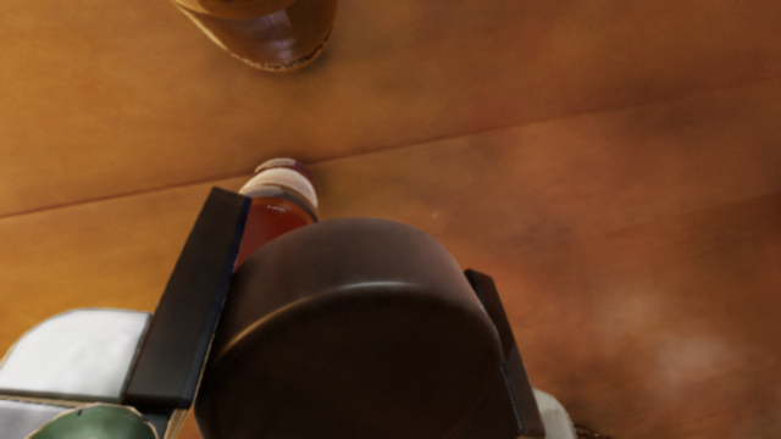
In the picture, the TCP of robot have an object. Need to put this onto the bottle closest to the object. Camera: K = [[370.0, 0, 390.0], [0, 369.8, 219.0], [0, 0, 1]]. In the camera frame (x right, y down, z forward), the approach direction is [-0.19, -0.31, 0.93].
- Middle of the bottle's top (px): (264, 258)
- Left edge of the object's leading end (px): (214, 320)
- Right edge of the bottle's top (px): (319, 262)
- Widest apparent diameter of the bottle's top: 114 px
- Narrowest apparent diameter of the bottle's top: 100 px
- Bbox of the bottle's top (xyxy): [205, 206, 318, 306]
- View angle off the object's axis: 46°
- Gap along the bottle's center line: 67.7 mm
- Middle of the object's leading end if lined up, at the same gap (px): (222, 393)
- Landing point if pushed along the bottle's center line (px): (332, 219)

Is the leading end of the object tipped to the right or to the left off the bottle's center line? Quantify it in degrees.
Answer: Left, 4°

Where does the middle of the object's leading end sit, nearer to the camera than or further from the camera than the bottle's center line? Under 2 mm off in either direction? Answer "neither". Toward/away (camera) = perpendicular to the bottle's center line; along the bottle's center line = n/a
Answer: Nearer

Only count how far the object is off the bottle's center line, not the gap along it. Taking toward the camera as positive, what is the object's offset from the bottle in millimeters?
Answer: 18.3 mm

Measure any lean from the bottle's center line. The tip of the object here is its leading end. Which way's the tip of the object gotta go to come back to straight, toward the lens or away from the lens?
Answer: Away

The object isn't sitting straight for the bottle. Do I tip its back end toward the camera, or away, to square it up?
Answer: Toward
